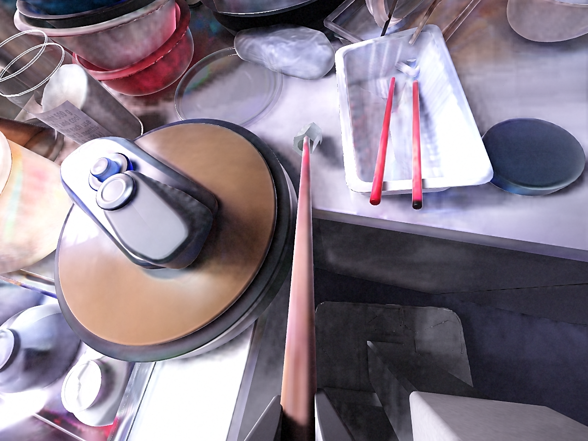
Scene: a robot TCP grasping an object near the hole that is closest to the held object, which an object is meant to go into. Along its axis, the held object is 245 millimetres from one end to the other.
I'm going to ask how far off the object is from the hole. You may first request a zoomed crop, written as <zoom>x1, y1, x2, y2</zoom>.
<zoom>260, 80, 360, 180</zoom>
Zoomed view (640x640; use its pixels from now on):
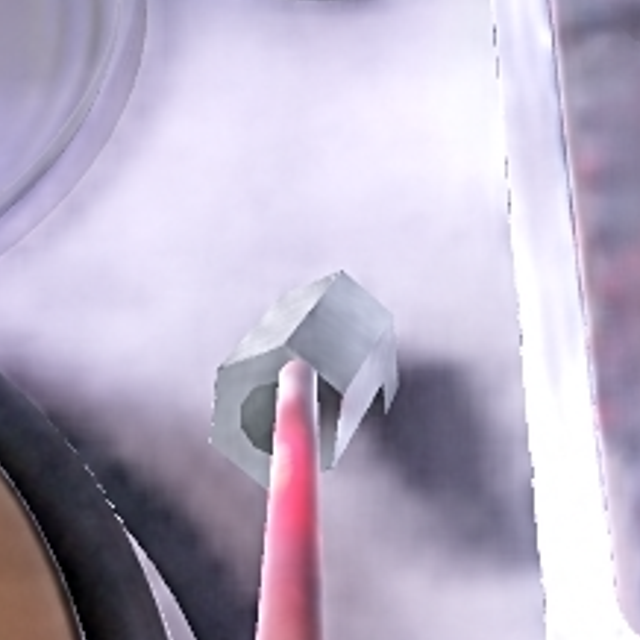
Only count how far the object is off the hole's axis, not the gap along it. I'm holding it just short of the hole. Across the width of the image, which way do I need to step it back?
To the left.
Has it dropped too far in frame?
No
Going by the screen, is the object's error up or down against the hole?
The error is up on the screen.
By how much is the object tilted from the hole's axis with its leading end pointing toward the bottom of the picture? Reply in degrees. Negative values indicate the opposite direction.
-1
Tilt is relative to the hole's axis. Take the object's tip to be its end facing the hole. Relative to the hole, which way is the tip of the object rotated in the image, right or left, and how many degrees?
Left, 12 degrees
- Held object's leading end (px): [298, 376]
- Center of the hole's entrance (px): [275, 419]
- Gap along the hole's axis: 2 mm
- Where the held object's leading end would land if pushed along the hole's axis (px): [301, 372]
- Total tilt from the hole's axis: 12°
